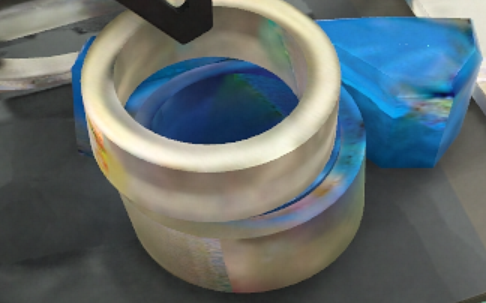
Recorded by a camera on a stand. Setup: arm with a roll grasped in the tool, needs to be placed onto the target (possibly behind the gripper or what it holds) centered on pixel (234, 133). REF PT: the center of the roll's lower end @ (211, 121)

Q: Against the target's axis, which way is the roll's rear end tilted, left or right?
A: Right

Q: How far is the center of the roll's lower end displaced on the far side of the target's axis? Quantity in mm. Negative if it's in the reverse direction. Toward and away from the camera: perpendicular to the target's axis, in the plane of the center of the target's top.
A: -11.1

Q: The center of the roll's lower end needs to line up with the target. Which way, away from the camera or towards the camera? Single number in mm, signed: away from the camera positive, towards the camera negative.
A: +11.1

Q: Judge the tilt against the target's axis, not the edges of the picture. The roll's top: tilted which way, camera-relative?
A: Away from the camera.

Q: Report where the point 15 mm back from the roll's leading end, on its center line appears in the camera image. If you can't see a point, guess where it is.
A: (210, 93)

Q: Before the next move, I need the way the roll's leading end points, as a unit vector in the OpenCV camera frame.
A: [0.04, 0.62, 0.78]

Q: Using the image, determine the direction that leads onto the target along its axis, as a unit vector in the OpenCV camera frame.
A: [0.07, 0.54, 0.84]

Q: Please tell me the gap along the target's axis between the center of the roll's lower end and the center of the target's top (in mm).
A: 23.5

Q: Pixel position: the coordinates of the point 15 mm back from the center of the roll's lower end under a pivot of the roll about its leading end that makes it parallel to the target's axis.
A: (209, 96)

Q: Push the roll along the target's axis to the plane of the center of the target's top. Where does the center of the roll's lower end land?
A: (215, 156)
